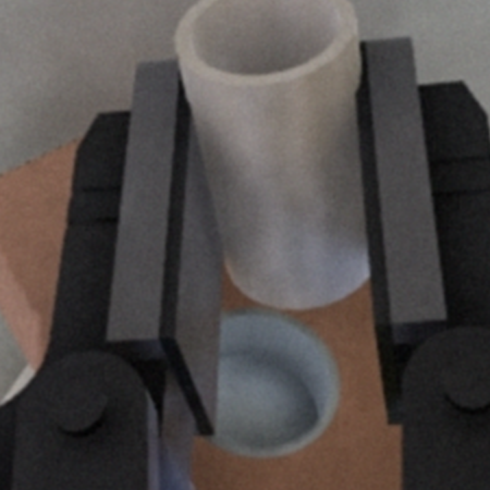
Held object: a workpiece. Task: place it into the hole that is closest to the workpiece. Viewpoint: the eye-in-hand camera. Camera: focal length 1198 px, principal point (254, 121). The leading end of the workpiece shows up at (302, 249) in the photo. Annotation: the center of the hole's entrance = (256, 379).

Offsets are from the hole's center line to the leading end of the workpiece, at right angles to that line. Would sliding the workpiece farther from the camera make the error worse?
Yes
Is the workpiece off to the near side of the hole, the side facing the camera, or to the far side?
far
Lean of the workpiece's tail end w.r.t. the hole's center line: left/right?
left
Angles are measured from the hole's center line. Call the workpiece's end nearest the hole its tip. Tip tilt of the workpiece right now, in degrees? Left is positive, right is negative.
-16°
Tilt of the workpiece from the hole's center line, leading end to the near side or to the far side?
near side
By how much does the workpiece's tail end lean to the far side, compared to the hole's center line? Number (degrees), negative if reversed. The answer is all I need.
4
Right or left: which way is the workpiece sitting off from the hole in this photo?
right
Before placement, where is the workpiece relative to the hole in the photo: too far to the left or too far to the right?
It's too far to the right.
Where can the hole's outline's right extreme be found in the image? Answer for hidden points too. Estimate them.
(330, 396)
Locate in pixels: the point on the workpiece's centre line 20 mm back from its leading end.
(281, 127)
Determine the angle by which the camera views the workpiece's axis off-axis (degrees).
44
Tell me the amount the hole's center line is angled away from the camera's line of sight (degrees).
30
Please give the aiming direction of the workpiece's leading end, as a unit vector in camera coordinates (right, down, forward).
[0.14, 0.75, 0.64]
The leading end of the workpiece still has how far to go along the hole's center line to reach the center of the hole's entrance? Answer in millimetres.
25.7 mm
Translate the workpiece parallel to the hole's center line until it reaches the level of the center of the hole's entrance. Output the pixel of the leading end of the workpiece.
(276, 357)
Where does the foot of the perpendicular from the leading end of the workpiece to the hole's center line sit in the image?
(280, 271)
